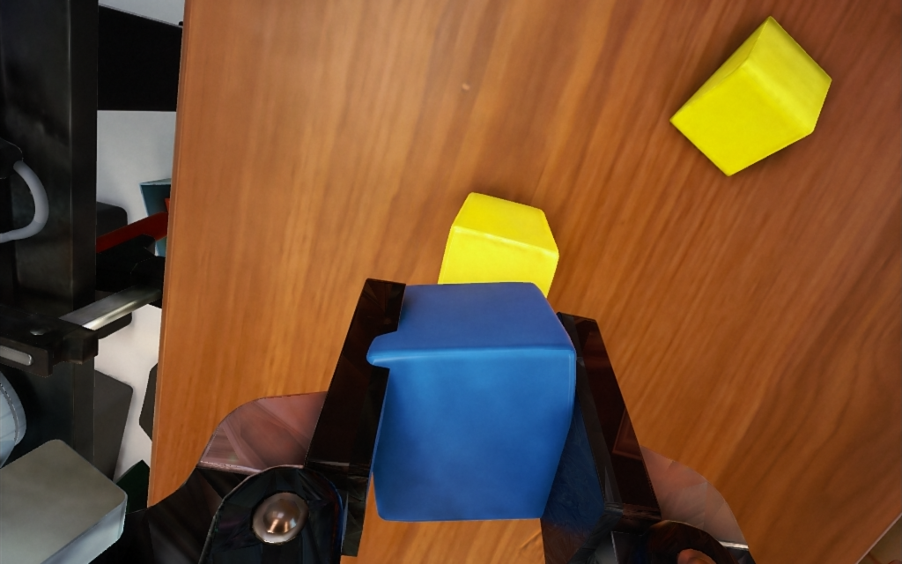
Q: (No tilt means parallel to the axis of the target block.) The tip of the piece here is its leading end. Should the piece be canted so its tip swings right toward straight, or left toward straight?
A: Right
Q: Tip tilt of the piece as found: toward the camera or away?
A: As found, the tip is tilted 2° away from the camera.
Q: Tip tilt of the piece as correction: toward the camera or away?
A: As correction, the tip should be tilted 2° toward the camera.
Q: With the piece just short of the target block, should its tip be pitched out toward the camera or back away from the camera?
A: Out toward the camera
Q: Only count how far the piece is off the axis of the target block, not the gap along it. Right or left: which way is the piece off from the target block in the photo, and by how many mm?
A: Left, 4.5 mm
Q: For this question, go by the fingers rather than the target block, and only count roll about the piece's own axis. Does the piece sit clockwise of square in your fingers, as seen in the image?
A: No
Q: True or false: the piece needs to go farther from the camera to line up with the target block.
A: False
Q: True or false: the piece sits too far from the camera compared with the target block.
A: True
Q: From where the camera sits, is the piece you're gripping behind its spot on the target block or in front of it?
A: Behind
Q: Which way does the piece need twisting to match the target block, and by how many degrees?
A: Clockwise, 14°
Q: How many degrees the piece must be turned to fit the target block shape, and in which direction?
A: 14° clockwise
